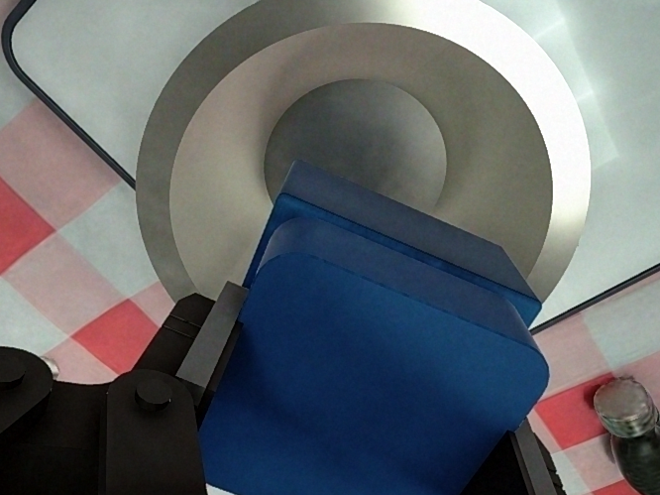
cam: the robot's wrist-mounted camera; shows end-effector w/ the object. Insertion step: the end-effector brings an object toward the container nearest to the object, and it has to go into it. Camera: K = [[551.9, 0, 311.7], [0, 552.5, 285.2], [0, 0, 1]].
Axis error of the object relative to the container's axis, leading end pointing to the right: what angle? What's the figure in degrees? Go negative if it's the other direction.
0.8

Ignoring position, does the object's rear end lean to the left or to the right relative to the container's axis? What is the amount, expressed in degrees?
0.8° left

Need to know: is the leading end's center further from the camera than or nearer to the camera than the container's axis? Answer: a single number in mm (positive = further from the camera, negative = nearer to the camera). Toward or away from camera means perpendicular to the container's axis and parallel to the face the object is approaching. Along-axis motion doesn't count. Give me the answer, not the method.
14.6

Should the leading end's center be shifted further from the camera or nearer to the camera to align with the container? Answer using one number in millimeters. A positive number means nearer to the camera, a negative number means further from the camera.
14.6

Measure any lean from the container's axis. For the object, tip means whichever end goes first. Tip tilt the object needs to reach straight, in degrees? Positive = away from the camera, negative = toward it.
-9.6°

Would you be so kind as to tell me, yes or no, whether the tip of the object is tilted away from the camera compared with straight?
Yes

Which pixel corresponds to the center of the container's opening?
x=357, y=228

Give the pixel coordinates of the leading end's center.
x=354, y=297

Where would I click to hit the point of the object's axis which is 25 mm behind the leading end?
x=354, y=339

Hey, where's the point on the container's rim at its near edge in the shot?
x=348, y=23

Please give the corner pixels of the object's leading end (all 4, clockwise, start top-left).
x=295, y=155, x=505, y=246, x=403, y=413, x=220, y=342

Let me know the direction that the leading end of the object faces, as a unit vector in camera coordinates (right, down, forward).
[0.07, -0.41, 0.91]

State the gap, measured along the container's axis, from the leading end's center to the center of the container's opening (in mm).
16.1

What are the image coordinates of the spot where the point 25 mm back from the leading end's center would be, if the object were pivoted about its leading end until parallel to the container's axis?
x=356, y=352

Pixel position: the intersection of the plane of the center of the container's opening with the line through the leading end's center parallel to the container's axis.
x=353, y=268
